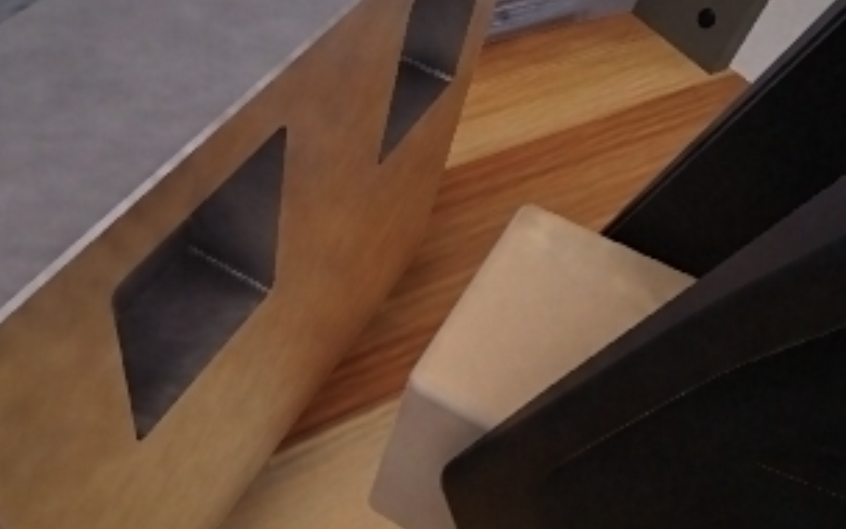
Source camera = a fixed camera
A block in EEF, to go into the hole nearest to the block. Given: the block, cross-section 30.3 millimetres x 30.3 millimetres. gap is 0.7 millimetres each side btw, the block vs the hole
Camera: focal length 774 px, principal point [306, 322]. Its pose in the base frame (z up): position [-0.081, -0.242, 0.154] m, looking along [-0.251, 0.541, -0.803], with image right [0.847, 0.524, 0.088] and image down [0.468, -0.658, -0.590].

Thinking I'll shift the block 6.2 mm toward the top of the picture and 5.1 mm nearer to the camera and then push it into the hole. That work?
No. That move goes the wrong way. Shift the block 6.2 mm toward the bottom of the picture and 5.1 mm nearer to the camera. Then slide it straight in.

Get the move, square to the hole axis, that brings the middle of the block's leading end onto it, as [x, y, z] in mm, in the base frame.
[0.0, -8.0, 0.6]

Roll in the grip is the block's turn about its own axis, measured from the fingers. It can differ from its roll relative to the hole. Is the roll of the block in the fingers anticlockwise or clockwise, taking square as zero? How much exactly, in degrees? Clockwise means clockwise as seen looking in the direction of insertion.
Anticlockwise, 5 deg

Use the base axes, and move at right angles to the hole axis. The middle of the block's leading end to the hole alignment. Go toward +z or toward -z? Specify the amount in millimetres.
+z, 0.6 mm

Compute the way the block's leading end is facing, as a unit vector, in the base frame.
[-1.00, 0.00, -0.01]

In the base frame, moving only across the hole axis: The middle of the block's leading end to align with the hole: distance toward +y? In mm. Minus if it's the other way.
-8.0
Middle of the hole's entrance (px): [209, 289]
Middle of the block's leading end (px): [440, 357]
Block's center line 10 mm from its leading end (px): [517, 398]
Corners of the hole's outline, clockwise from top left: [109, 291], [288, 119], [273, 288], [138, 445]
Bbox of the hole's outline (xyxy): [109, 119, 288, 445]
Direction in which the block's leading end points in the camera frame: [-0.85, -0.46, 0.26]
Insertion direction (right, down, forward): [-0.85, -0.47, 0.25]
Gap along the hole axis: 27.9 mm
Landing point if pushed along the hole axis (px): [246, 253]
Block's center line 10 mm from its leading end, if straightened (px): [517, 398]
